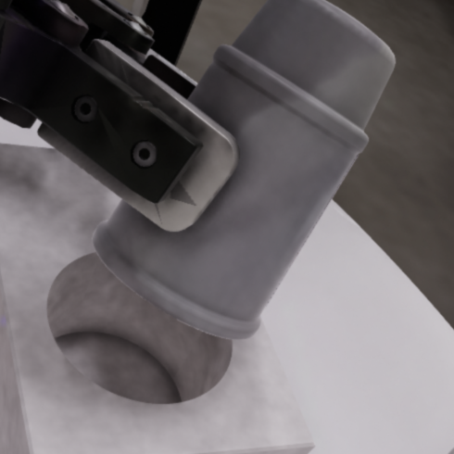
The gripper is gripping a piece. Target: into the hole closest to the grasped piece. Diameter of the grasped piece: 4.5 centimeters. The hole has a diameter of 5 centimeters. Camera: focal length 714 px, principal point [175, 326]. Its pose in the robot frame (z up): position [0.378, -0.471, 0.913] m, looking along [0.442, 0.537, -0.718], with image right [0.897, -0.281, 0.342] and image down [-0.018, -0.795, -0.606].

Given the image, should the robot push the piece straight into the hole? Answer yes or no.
No. Swing the piece's top 3° to the left and 26° toward the viewer, pivoting on its leading end. Move the piece 2.7 mm to the left. Then push it straight in.
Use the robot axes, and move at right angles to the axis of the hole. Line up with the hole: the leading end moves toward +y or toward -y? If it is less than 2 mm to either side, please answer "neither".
+y
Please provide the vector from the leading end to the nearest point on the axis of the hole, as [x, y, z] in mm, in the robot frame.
[-1.2, 2.9, 0.0]
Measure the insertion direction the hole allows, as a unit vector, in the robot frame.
[0.00, 0.00, -1.00]
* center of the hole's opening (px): [143, 321]
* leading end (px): [173, 285]
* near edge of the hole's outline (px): [106, 390]
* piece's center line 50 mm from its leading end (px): [288, 95]
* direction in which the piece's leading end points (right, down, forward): [-0.49, 0.80, 0.34]
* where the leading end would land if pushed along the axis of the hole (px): [150, 330]
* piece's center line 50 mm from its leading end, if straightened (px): [263, 114]
